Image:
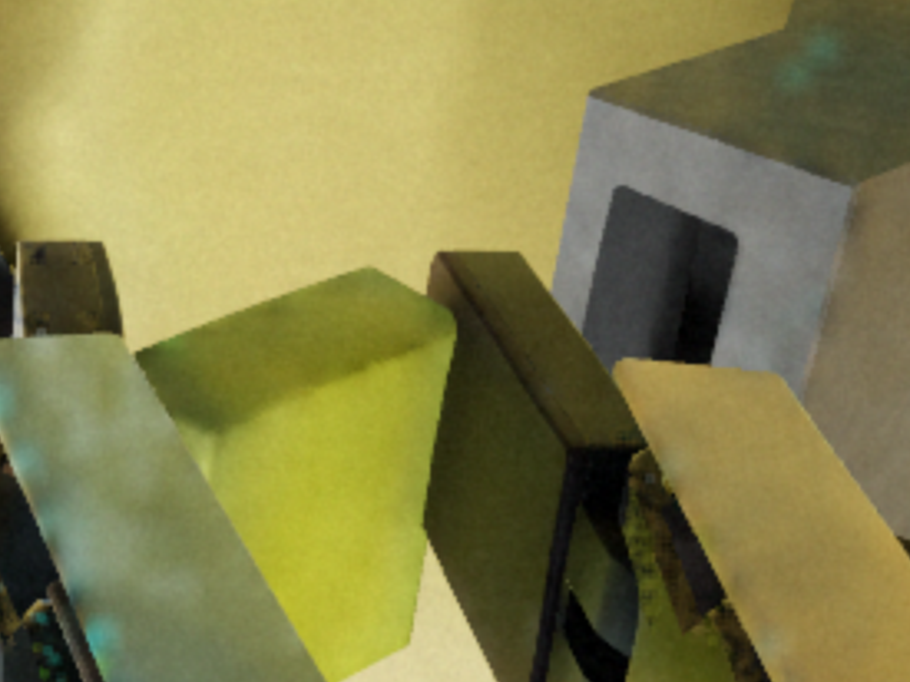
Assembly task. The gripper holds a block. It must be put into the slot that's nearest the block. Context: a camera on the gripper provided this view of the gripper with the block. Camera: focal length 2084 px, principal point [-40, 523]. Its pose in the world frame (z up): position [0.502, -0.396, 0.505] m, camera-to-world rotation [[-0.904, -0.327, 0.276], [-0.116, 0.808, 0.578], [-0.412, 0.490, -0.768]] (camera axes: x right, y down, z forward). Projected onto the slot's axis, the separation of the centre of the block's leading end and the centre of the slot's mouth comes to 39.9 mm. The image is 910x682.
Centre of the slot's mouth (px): [638, 375]
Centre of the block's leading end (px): [393, 456]
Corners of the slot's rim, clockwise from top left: [611, 181], [742, 230], [663, 560], [547, 501]
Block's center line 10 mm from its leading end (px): [309, 496]
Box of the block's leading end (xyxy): [318, 256, 480, 644]
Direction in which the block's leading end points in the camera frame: [0.78, -0.34, 0.52]
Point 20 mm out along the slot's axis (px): [504, 434]
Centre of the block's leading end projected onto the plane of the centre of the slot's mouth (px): [679, 333]
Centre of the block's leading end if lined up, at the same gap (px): [355, 500]
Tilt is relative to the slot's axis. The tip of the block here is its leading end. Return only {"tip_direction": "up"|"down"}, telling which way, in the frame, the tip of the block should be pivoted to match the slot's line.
{"tip_direction": "down"}
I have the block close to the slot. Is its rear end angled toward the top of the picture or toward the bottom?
Bottom
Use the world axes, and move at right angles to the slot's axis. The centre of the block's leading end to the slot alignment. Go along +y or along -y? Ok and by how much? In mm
+y, 6.1 mm
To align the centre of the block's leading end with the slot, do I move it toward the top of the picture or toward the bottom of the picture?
Down
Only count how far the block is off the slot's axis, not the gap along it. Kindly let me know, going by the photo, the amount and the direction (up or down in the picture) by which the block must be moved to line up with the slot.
Down, 2.1 mm
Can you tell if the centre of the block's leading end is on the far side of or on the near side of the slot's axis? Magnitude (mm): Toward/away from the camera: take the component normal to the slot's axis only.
Near side, 6.2 mm
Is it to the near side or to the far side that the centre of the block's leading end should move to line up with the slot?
Far side
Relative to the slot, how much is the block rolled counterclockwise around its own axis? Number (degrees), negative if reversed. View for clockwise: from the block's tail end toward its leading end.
-2.3
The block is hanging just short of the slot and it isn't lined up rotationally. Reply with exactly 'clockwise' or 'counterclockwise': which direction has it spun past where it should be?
clockwise
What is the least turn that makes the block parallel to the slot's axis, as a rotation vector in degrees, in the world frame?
[2, 0, -1]
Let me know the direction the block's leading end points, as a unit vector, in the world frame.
[-0.45, -0.06, -0.89]
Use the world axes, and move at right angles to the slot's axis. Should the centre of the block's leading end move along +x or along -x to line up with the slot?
+x
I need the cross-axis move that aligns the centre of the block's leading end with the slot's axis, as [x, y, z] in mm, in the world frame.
[2.2, 6.1, -1.3]
